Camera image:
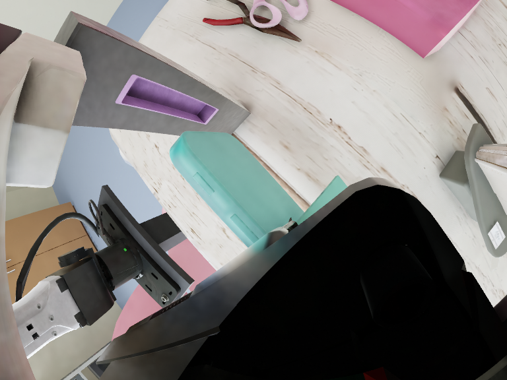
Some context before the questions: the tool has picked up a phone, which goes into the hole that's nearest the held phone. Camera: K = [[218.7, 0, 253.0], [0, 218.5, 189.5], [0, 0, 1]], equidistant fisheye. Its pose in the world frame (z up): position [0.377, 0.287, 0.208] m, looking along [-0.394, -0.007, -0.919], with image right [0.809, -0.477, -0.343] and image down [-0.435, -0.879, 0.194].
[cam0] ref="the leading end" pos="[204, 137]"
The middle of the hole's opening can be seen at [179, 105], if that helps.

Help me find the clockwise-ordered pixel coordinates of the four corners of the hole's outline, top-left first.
[137, 76], [216, 108], [204, 123], [120, 103]
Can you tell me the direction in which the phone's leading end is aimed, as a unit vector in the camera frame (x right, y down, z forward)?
[-0.68, -0.74, -0.03]
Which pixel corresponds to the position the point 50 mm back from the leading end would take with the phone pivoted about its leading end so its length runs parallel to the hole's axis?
[266, 204]
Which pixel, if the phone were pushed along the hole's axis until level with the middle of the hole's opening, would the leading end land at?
[177, 108]
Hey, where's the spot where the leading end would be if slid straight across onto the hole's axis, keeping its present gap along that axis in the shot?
[206, 134]
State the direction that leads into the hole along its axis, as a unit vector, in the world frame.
[-0.27, 0.96, 0.00]
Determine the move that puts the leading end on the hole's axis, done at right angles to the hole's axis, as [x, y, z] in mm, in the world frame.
[2.0, 0.5, 0.3]
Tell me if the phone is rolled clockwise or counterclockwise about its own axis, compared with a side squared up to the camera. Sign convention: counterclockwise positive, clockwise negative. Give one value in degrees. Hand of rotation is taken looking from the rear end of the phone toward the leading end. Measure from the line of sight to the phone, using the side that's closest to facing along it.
+18
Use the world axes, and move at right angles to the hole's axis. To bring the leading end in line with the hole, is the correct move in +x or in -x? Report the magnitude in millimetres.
+x, 2.0 mm
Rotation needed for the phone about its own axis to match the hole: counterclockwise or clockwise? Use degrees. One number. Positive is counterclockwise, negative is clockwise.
0
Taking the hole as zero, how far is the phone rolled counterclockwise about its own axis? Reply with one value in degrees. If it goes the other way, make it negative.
0
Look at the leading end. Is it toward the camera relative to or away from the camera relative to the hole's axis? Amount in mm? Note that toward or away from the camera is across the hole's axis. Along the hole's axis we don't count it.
Away, 1.0 mm
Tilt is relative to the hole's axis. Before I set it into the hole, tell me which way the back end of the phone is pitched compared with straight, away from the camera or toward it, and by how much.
Away from the camera by 7°
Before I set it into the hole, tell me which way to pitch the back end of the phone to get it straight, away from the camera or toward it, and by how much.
Toward the camera by 7°
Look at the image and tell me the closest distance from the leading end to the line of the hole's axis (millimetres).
2.0 mm
